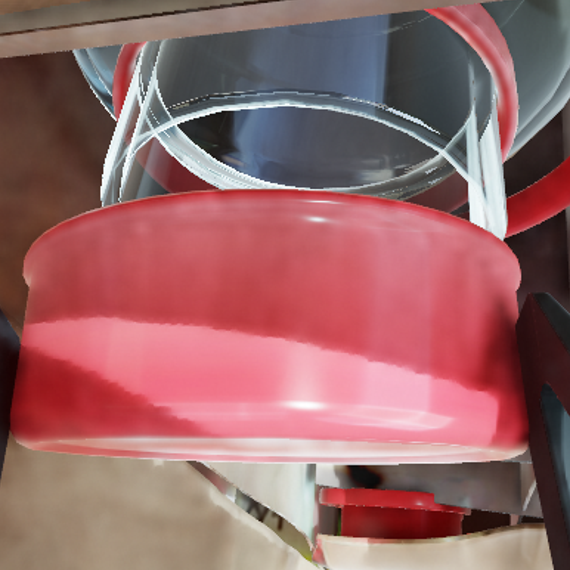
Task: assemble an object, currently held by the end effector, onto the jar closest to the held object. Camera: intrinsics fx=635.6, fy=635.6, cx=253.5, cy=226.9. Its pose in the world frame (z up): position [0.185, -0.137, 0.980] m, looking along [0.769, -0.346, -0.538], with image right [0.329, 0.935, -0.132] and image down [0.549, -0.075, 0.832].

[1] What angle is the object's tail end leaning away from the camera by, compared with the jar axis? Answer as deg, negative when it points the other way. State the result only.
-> 11

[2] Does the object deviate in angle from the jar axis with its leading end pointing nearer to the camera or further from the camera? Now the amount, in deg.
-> nearer, 11°

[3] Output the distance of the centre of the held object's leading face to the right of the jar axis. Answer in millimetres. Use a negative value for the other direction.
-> -4.7

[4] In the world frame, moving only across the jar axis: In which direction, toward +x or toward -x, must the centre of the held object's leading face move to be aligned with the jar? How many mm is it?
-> +x, 2.4 mm

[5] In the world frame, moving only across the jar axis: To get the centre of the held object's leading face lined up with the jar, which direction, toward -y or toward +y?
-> +y

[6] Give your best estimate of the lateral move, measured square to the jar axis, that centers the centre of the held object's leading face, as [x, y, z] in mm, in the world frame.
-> [2.4, 4.2, 0.0]

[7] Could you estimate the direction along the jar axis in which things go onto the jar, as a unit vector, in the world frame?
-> [0.00, 0.00, -1.00]

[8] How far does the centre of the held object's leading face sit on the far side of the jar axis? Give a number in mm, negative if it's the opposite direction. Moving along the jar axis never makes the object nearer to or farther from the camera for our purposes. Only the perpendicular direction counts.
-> -0.7

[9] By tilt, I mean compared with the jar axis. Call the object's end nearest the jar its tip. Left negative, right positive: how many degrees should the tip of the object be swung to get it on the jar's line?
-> 7°

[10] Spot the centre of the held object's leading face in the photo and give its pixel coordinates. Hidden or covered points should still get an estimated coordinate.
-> (269, 288)

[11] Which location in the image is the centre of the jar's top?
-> (295, 238)

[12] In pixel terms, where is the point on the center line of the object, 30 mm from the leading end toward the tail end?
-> (267, 420)

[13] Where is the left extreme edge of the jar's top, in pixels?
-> (101, 213)

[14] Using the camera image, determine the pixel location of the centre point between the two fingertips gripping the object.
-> (256, 317)

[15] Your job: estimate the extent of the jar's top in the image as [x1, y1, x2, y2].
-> [101, 98, 505, 322]

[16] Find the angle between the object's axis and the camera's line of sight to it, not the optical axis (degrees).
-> 73°

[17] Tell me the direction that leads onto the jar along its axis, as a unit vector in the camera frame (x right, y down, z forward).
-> [0.13, -0.83, 0.54]

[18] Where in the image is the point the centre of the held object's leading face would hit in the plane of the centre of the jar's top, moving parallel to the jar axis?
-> (276, 234)

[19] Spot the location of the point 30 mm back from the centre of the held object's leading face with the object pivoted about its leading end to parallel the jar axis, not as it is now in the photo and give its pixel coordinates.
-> (252, 414)

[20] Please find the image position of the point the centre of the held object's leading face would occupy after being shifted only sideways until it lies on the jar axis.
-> (289, 292)
